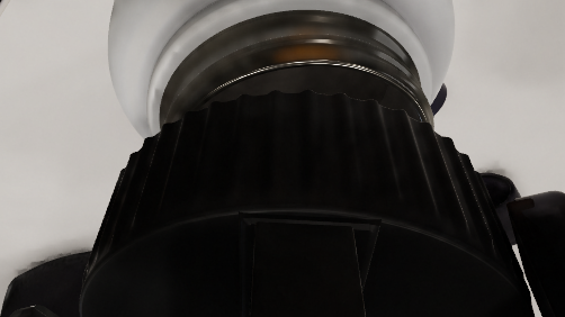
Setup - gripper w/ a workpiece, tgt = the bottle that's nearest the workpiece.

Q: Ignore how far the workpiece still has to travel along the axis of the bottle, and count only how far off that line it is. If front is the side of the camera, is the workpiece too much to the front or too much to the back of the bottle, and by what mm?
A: Too much to the front, 3.0 mm.
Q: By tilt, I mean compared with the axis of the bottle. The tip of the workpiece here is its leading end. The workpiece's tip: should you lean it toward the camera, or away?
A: toward
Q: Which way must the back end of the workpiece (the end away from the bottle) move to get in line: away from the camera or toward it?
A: Away from the camera
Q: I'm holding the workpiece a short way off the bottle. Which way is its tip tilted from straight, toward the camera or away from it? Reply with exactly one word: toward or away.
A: away
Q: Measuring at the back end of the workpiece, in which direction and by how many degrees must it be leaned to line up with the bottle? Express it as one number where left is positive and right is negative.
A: -6°
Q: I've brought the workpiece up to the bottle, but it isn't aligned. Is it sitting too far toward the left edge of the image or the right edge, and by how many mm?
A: The left edge, 3.3 mm
